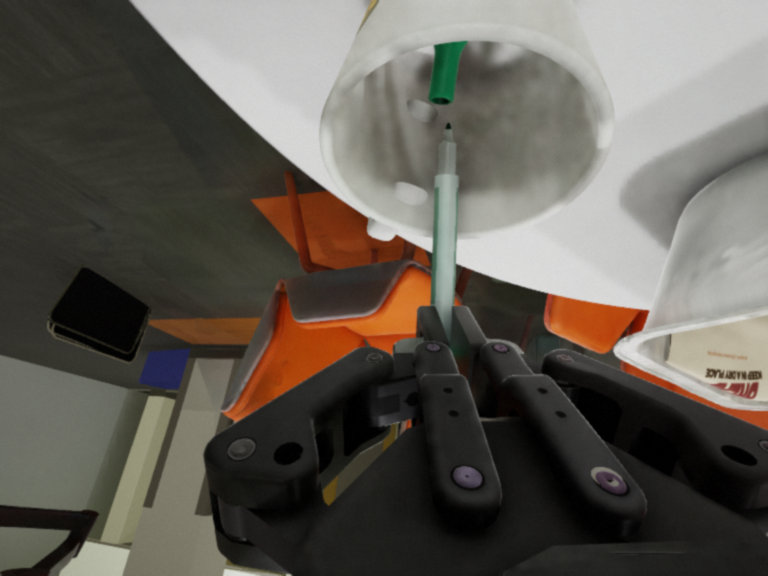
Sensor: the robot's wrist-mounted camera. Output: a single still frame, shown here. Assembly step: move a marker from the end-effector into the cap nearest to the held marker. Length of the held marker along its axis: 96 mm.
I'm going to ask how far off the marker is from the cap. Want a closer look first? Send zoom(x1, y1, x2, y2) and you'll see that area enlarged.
zoom(350, 60, 500, 210)
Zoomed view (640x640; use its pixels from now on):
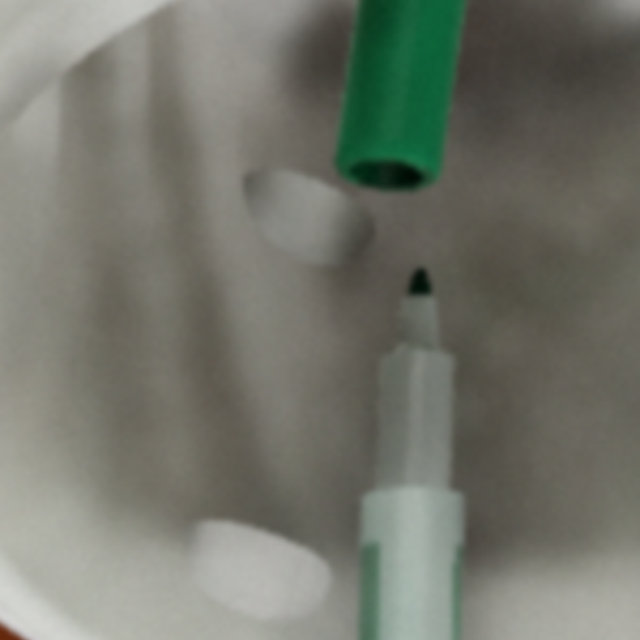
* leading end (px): (420, 267)
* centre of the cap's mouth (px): (386, 174)
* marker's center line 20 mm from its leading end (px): (413, 481)
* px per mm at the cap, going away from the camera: 3.6
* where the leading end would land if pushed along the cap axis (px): (433, 178)
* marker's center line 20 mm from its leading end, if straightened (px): (389, 481)

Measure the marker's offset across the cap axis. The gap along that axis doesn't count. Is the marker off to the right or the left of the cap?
It's off to the right.

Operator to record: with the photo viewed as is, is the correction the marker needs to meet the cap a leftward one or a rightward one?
Leftward

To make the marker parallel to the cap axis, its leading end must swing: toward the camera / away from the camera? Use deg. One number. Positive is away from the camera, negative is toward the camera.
-2

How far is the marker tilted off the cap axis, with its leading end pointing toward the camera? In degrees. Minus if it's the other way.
-2
